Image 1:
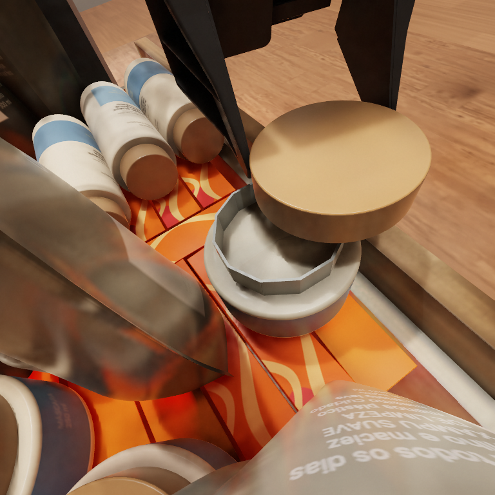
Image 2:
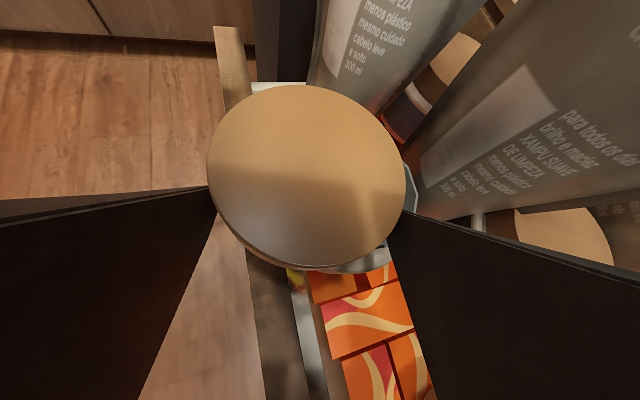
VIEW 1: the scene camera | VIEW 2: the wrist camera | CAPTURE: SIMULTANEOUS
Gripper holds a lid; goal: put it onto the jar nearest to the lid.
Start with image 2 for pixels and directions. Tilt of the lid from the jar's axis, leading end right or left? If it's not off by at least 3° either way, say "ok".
ok
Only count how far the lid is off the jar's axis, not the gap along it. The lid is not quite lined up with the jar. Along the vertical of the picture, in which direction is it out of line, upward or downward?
Downward
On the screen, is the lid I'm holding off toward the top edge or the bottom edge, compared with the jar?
bottom
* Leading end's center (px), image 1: (329,180)
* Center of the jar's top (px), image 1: (276,222)
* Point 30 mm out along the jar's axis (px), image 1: (271,178)
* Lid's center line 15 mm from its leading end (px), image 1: (332,155)
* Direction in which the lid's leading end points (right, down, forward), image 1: [0.16, 0.53, 0.83]
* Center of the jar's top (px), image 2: (361,186)
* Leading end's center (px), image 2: (307,183)
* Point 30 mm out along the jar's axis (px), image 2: (390,159)
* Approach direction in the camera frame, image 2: [-0.22, 0.32, 0.92]
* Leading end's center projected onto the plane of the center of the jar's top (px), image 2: (304,191)
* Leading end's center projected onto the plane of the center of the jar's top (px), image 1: (327,195)
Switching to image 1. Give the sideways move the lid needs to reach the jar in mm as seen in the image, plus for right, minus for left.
-26.1 mm
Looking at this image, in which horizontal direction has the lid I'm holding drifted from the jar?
To the right.
